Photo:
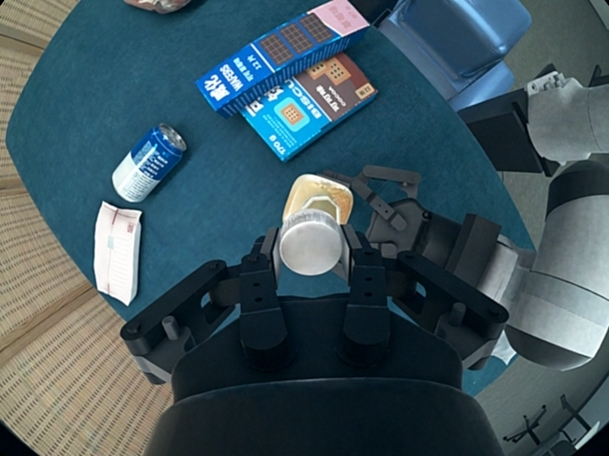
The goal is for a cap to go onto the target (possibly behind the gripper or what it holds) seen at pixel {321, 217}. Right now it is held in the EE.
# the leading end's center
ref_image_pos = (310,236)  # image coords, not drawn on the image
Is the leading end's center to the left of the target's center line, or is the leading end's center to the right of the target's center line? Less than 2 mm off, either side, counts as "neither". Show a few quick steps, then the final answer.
Leading end at (310,236), target at (321,217)
Gap along the axis ≈ 38.0 mm
Pushed straight on, it lands at (309,224)
Its miss has a component of 12.4 px to the left
Scale that way ≈ 1.32 px/mm
Offset = 12.4 / 1.32 = 9.4 mm
Answer: left

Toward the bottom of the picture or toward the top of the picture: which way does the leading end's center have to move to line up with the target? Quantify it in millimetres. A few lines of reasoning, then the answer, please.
Leading end at (310,236), target at (321,217)
Gap along the axis ≈ 38.0 mm
Pushed straight on, it lands at (309,224)
Its miss has a component of 7.1 px toward the bottom of the picture
Scale that way ≈ 1.3 px/mm
Offset = 7.1 / 1.3 = 5.5 mm
Answer: up, 5.5 mm

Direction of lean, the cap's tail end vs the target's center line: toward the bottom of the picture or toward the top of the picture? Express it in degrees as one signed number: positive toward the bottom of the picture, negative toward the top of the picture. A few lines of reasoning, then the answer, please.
Leading end at (310,236)
10 mm back along its center line: (310,244)
If it were straight, that would be at (310,240)
The difference has a component of 4.1 px toward the bottom of the picture
At about 1.67 px/mm, that's 4.1 / 1.67 = 2.5 mm
Its tail end leans asin(2.5 / 10) = 14° that way, so its leading end points toward the top of the picture
Answer: 14

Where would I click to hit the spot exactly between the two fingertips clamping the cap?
(310,244)

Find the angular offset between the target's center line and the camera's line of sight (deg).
10°

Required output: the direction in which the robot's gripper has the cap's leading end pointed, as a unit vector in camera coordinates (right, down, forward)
[0.00, -0.43, 0.90]

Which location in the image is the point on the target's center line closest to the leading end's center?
(325,227)
